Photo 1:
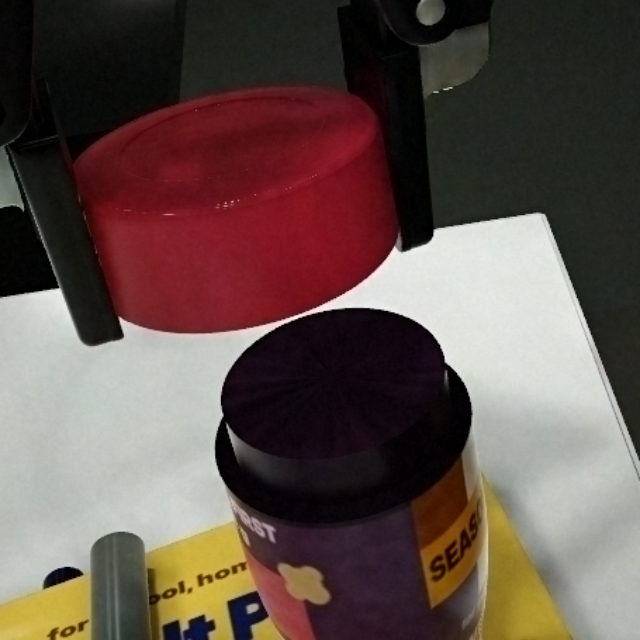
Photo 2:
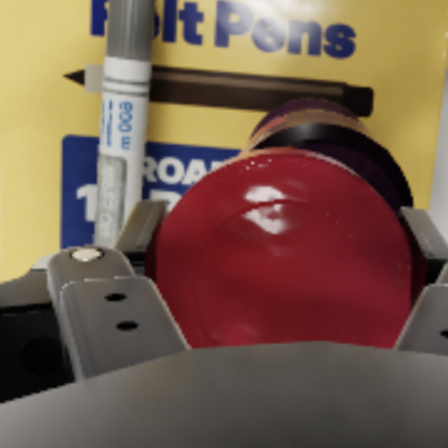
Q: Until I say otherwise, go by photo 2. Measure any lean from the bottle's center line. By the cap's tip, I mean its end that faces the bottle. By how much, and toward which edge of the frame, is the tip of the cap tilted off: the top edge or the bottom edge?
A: 5° toward the bottom edge
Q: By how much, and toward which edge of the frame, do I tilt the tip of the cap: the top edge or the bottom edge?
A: 5° toward the top edge
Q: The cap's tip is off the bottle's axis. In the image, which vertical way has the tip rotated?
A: Down
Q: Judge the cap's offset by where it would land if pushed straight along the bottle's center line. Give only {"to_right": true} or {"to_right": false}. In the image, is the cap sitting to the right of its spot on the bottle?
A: {"to_right": false}
